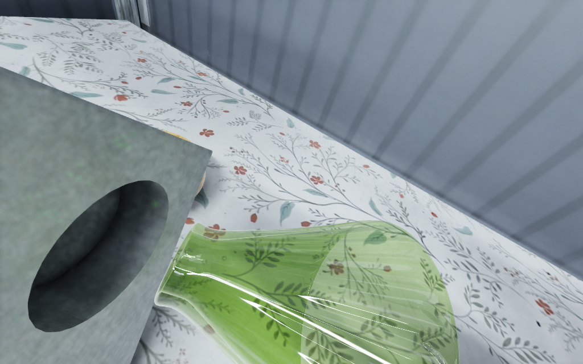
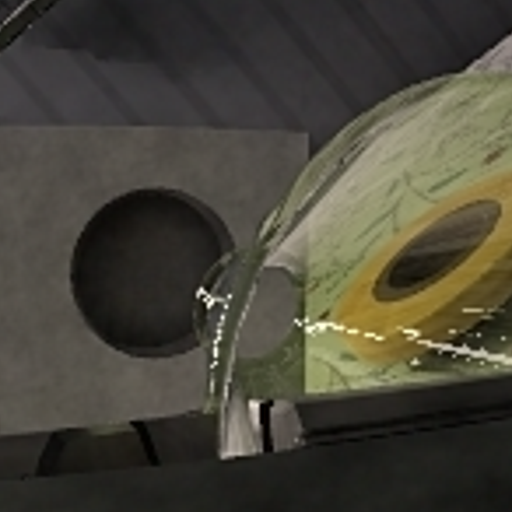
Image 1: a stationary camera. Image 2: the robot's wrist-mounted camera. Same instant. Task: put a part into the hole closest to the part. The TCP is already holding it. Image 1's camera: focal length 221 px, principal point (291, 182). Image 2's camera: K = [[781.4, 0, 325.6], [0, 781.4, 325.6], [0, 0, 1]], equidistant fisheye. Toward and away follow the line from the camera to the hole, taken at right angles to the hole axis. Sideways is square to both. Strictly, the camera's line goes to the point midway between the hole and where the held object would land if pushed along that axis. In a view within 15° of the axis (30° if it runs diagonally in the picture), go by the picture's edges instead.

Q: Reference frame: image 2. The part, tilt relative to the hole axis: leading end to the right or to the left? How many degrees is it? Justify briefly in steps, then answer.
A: Leading end at (252, 309)
50 mm back along its center line: (380, 355)
If it were straight, that would be at (321, 337)
The difference has a component of 62.6 px to the right
At about 5.32 px/mm, that's 62.6 / 5.32 = 11.8 mm
Its rear end leans asin(11.8 / 50) = 14° that way, so its leading end points to the left
Final answer: 14° left
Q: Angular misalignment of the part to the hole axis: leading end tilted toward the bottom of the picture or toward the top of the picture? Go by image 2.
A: up
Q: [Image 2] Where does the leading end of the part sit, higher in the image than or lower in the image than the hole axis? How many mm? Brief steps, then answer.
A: Leading end at (252, 309), hole at (156, 273)
Gap along the axis ≈ 7.8 mm
Pushed straight in, it lands at (244, 306)
Its miss has a component of 35.3 px toward the bottom of the picture
Scale that way ≈ 4.18 px/mm
Offset = 35.3 / 4.18 = 8.4 mm
Final answer: 8.4 mm lower
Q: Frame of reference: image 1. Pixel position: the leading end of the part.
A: (176, 259)
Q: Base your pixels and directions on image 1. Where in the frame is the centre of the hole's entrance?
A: (119, 248)
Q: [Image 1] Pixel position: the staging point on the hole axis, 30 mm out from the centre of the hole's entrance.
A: (219, 287)
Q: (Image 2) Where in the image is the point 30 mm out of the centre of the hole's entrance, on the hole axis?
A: (174, 281)
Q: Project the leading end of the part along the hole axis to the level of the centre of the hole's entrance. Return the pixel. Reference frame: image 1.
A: (156, 251)
